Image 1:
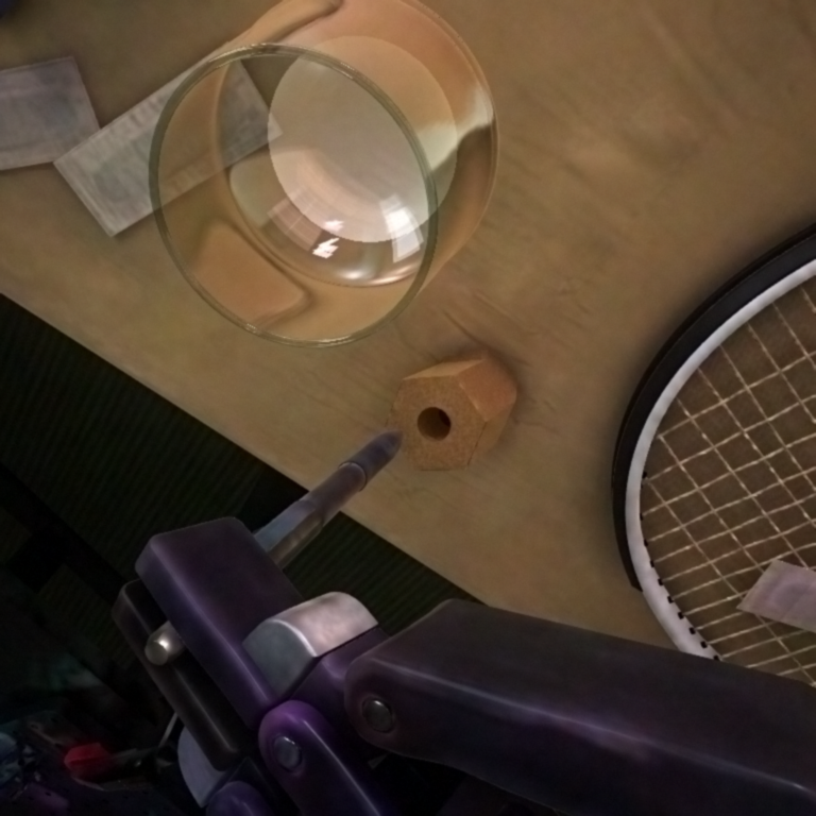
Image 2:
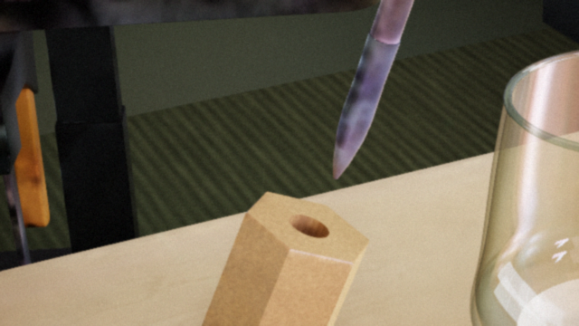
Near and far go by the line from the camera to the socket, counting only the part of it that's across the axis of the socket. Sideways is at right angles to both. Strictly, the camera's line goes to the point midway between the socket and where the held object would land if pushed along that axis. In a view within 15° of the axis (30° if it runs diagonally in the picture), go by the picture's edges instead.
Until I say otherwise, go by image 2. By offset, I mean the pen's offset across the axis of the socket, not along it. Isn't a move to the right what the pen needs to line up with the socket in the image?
No

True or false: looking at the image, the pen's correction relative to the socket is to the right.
False

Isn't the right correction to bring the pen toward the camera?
Yes

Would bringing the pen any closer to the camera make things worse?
No

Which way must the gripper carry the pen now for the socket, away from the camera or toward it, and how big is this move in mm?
Toward the camera, 6.2 mm.

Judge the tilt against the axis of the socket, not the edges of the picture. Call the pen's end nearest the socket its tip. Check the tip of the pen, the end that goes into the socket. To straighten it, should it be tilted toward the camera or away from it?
Toward the camera

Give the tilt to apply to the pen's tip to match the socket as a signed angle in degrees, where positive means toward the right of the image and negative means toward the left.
-3°

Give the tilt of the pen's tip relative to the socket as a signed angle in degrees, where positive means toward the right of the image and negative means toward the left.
+3°

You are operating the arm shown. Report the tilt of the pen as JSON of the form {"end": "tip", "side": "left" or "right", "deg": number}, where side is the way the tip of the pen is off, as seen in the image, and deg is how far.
{"end": "tip", "side": "right", "deg": 3}
